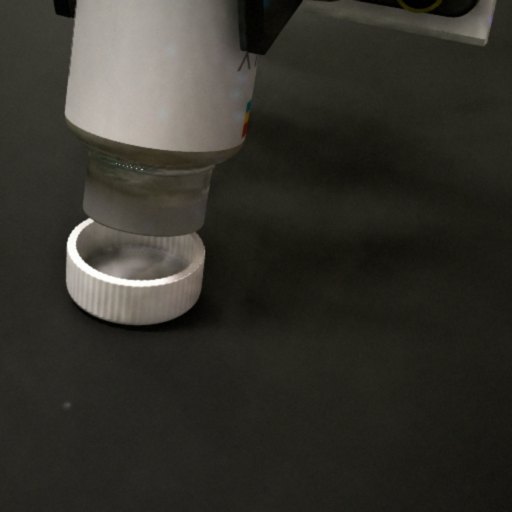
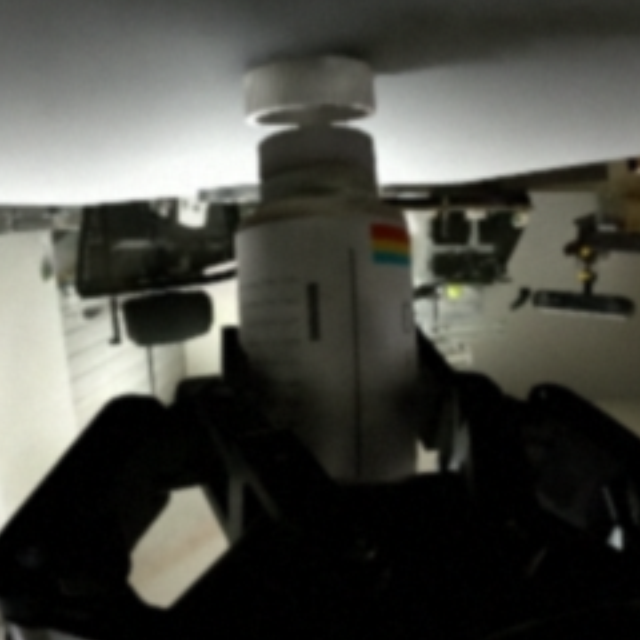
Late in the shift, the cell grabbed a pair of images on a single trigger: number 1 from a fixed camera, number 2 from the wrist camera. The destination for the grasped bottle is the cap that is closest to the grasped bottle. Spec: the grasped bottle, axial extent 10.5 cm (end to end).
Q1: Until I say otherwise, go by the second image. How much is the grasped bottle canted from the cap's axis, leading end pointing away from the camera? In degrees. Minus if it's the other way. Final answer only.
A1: 13
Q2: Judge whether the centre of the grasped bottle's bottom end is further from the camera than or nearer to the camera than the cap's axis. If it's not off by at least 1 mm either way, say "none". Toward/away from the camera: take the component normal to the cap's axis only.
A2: Nearer
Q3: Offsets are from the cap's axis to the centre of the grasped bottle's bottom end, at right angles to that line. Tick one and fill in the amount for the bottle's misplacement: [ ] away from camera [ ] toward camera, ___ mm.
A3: Toward camera, 3 mm
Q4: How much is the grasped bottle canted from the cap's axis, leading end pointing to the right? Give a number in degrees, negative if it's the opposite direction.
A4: -1
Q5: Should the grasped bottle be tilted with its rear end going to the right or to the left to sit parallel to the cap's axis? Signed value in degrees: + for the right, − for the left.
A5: -1
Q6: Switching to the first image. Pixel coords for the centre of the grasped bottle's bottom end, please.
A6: (143, 213)
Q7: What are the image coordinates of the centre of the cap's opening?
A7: (136, 245)
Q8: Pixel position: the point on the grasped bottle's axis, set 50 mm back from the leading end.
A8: (167, 41)
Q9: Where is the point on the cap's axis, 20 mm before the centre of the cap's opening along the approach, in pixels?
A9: (140, 186)
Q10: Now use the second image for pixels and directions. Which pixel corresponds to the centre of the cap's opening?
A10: (310, 117)
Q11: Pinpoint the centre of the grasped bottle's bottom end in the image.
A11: (315, 146)
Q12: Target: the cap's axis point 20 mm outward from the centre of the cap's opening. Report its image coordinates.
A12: (315, 182)
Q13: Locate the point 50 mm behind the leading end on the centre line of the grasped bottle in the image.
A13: (326, 315)
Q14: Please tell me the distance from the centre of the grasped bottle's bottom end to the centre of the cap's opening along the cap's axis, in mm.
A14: 9 mm
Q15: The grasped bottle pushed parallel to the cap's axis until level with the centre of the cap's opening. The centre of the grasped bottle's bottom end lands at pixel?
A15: (313, 115)
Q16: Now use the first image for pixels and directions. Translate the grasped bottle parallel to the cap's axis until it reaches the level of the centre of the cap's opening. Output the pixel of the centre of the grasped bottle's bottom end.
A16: (141, 240)
